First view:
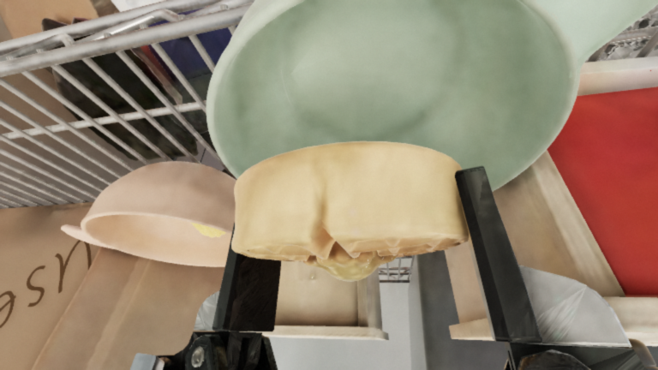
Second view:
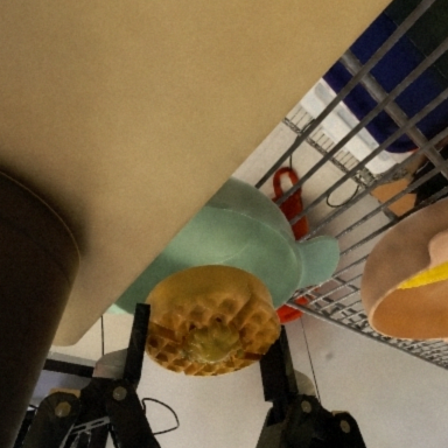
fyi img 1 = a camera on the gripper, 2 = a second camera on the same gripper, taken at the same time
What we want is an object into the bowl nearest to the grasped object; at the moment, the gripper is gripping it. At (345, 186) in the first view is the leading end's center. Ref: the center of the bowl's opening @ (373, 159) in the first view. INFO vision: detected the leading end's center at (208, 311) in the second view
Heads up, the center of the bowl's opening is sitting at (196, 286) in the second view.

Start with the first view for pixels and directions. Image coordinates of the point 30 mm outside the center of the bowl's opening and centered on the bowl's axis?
(379, 235)
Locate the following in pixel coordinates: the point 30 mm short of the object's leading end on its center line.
(351, 277)
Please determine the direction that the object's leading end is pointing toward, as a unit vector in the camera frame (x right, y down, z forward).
[-0.04, -0.95, 0.32]
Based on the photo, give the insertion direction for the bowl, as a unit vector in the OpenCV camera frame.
[0.02, -0.85, 0.53]
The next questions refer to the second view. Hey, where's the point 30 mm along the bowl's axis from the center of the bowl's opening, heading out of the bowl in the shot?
(194, 333)
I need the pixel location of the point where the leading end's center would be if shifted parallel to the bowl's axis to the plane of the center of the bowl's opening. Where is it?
(208, 293)
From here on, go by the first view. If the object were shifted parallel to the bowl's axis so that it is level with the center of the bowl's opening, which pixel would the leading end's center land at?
(345, 158)
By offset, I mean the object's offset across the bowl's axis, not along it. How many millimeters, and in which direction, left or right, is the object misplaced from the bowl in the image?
10 mm, left
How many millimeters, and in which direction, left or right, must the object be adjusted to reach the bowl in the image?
10 mm, right
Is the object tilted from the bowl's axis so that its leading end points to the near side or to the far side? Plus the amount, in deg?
Near side, 14°
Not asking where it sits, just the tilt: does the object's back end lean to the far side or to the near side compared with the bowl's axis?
Far side
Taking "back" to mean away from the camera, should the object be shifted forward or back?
back
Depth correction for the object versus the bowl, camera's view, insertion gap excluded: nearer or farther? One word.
farther
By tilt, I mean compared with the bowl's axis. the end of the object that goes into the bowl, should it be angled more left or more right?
right
